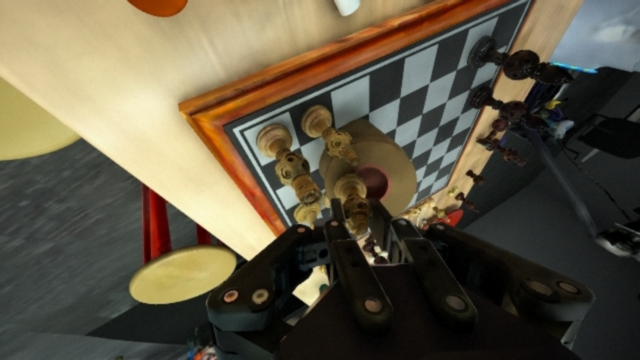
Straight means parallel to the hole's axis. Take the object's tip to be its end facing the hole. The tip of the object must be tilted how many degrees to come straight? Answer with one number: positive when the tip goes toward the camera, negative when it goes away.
+3°

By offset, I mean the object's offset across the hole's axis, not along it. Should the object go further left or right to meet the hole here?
right

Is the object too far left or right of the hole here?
left

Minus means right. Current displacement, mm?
16 mm

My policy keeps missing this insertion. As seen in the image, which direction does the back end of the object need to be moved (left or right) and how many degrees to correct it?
Left, 9 degrees

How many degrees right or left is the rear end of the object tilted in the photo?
9° right.

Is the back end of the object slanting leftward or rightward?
It slants rightward.

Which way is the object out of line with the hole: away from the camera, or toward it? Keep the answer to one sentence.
It is out of line away from the camera.

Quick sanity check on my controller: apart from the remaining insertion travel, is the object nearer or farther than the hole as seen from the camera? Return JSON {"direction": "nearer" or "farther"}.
{"direction": "farther"}

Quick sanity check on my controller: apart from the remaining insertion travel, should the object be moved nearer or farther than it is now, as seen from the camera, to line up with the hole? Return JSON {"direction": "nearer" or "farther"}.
{"direction": "nearer"}
